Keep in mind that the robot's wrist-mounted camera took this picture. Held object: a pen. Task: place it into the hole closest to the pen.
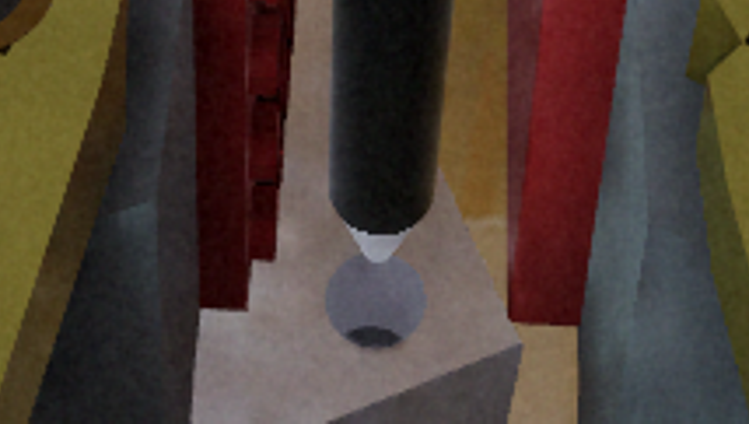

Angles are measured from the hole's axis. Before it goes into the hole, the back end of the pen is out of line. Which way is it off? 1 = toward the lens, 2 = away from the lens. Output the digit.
2

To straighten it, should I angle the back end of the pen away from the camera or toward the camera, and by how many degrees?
Toward the camera, 3 degrees

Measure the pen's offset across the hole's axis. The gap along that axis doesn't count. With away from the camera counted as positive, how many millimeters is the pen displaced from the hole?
-3.7 mm

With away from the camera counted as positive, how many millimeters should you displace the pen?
3.7 mm

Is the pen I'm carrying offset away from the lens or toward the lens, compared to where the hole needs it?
It's offset toward the lens.
